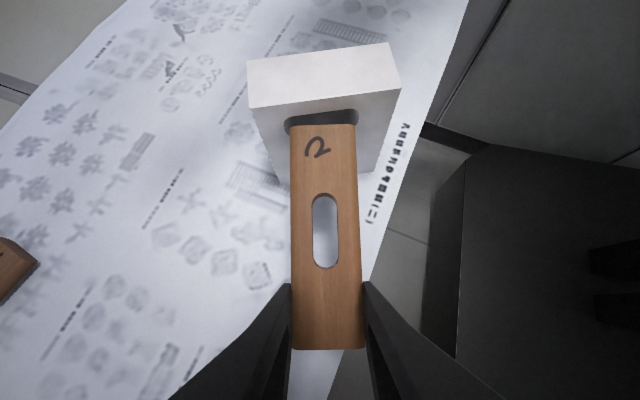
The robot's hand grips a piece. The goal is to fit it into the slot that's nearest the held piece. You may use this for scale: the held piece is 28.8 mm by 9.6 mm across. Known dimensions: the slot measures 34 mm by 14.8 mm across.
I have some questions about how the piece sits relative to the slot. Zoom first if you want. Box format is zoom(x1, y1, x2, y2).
zoom(180, 20, 560, 400)
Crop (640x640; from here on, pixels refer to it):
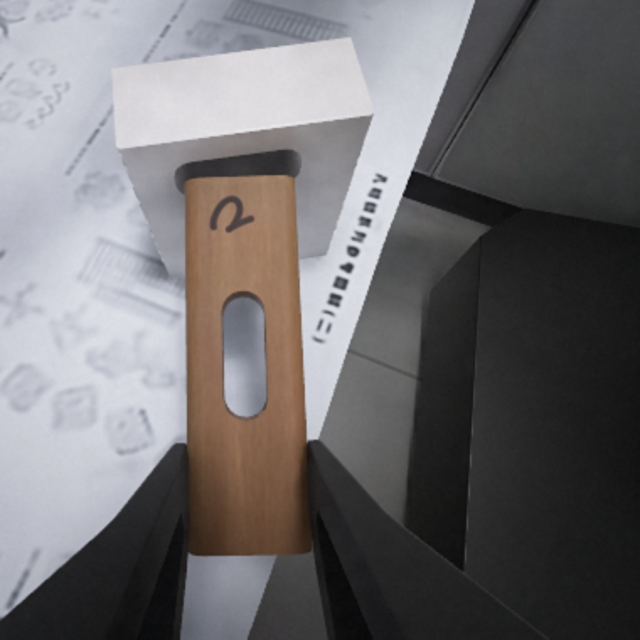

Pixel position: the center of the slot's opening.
[238, 174]

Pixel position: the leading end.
[239, 184]

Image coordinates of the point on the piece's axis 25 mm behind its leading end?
[242, 277]

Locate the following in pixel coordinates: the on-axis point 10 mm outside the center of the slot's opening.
[243, 205]

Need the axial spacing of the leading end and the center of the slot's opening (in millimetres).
3.5

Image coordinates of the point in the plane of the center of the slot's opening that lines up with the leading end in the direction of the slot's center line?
[237, 173]

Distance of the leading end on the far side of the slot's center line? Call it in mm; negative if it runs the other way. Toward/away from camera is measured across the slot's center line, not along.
-0.4

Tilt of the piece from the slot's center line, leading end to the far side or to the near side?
Near side

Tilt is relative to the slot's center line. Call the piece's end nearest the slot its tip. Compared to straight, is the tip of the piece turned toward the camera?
Yes

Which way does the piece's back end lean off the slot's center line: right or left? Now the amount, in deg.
8 deg left

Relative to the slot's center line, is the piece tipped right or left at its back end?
Left

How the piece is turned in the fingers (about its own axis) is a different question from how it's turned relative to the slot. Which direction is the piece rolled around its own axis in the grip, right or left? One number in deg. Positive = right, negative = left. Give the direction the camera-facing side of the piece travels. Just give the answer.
0
